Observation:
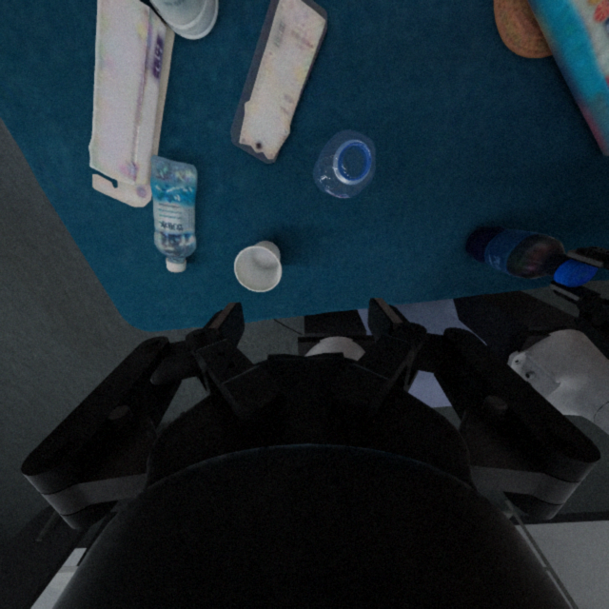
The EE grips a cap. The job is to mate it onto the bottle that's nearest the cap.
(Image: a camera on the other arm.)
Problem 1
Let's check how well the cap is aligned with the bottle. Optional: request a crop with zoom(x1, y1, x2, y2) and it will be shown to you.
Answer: zoom(509, 240, 609, 340)
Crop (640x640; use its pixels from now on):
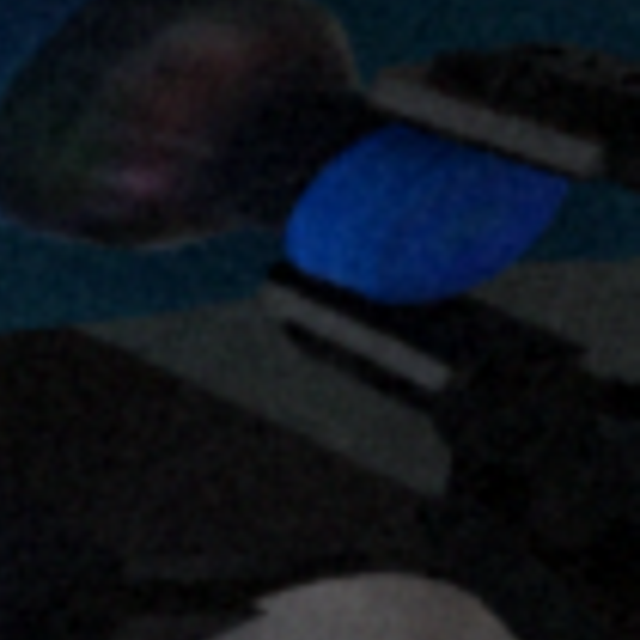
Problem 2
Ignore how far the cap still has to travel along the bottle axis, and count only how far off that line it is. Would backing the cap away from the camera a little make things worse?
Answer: Yes
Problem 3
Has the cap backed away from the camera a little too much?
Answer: Yes
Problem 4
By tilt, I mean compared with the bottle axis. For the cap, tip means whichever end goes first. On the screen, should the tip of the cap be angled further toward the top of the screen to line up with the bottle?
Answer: No
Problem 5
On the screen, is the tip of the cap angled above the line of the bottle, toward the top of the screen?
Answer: Yes
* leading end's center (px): (388, 193)
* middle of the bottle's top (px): (362, 178)
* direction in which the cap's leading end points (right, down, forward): [-0.03, -0.54, 0.84]
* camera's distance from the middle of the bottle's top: 41.8 cm
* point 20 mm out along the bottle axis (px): (481, 215)
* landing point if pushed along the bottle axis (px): (369, 188)
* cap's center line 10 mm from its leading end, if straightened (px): (446, 212)
